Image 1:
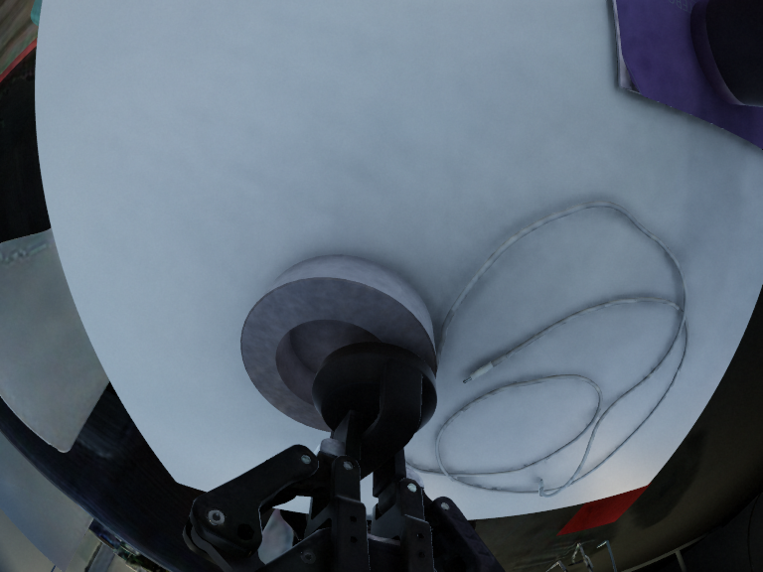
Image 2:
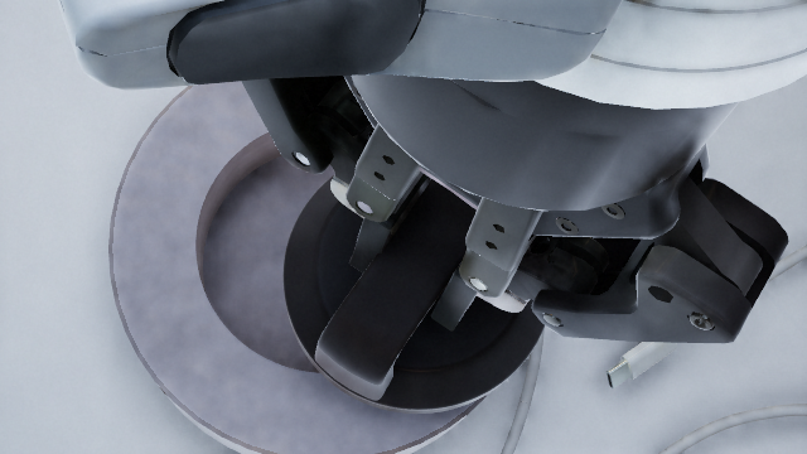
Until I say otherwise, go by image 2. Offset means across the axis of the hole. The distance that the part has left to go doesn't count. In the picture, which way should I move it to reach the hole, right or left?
left
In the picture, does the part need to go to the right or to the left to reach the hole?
It needs to go to the left.
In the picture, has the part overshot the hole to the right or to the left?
It has overshot to the right.
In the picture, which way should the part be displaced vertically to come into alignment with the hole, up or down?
Up
